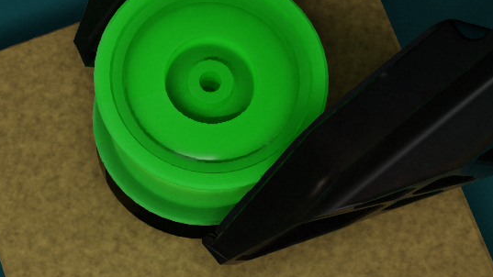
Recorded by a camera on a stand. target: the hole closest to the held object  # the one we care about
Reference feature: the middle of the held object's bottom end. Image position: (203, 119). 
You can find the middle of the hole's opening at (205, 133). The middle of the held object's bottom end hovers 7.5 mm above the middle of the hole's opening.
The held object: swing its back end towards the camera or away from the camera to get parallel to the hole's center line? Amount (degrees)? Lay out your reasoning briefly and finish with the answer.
If it were straight, the held object would be seen about 21° from end-on
It's seen about 18° from end-on
Its back end leans 21 - 18 = 3° towards the camera, so its lower end points away from the camera
=> 3 degrees away
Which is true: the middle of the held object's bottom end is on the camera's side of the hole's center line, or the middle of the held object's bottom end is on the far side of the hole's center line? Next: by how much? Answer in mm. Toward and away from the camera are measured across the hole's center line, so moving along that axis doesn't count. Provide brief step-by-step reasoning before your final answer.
Lower end at (203, 119), hole at (205, 133)
Gap along the axis ≈ 7.5 mm
Pushed straight in, it lands at (206, 136)
Its miss has a component of 2.8 px towards the camera
Scale that way ≈ 5.97 px/mm
Offset = 2.8 / 5.97 = 0.5 mm
=> 0.5 mm to the camera's side
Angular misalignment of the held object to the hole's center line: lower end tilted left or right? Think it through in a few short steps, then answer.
Lower end at (203, 119)
20 mm back along its center line: (211, 76)
If it were straight, that would be at (192, 71)
The difference has a component of 16.7 px right
At about 6.92 px/mm, that's 16.7 / 6.92 = 2.4 mm
Its back end leans asin(2.4 / 20) = 7° that way, so its lower end points left
=> left
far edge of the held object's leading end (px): (182, 17)
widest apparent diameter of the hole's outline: 221 px
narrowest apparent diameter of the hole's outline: 206 px
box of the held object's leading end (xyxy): [93, 16, 312, 225]
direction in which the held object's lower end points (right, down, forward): [-0.02, 0.32, 0.95]
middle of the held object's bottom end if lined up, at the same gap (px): (201, 116)
